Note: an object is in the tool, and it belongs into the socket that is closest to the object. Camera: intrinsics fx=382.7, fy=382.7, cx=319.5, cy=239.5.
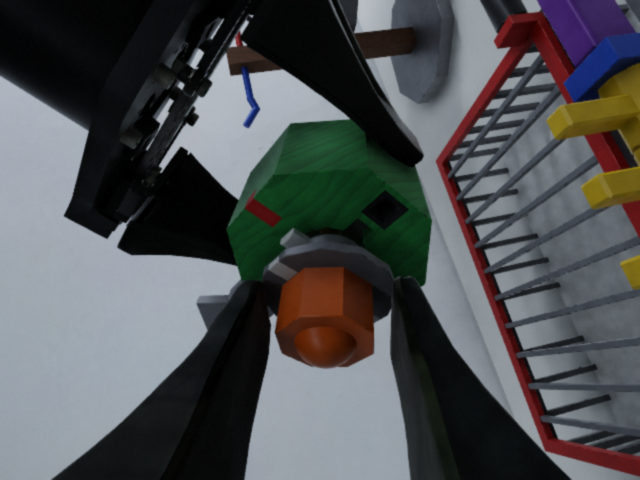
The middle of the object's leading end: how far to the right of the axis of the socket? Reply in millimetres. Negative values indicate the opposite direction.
0
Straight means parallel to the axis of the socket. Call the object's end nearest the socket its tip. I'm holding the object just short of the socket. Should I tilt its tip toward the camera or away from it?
Away from the camera.
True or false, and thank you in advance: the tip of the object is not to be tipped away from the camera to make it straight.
False
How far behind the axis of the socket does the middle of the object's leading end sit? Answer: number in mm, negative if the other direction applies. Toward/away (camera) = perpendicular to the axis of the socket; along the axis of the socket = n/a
-3
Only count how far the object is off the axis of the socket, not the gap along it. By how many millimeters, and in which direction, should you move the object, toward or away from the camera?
3 mm away from the camera
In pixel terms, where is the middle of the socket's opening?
(329, 257)
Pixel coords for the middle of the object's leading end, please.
(330, 257)
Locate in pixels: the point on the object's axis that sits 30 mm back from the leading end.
(325, 337)
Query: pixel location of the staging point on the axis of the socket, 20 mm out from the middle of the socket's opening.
(327, 300)
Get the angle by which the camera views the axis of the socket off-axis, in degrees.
40°
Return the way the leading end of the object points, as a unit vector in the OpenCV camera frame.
[0.06, -0.70, 0.71]
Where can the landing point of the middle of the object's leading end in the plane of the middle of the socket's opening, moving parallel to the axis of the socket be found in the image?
(330, 250)
